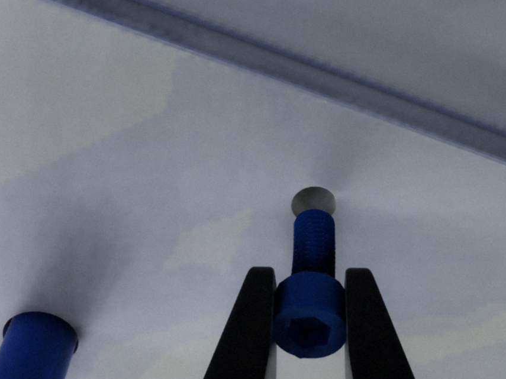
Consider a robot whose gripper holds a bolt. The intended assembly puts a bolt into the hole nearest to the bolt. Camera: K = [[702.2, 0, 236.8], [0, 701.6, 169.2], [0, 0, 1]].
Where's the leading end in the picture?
(314, 223)
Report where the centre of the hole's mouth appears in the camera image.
(313, 205)
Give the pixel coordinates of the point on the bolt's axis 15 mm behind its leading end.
(312, 276)
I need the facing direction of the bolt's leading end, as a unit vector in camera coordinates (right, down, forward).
[0.12, -0.56, 0.82]
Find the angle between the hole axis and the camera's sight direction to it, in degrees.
36°
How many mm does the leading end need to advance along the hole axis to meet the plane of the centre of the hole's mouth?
6.8 mm
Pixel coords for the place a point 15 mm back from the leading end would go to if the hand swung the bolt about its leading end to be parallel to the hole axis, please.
(320, 275)
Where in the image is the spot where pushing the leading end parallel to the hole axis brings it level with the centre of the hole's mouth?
(312, 202)
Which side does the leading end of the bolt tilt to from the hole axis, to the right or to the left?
right
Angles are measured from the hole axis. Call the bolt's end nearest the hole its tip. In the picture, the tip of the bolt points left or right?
right
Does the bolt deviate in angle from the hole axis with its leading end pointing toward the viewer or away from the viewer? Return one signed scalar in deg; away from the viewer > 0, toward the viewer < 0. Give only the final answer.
-1
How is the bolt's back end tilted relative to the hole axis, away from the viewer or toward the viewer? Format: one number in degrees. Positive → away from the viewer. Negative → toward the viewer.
1
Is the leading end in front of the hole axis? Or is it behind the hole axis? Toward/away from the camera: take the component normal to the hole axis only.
in front
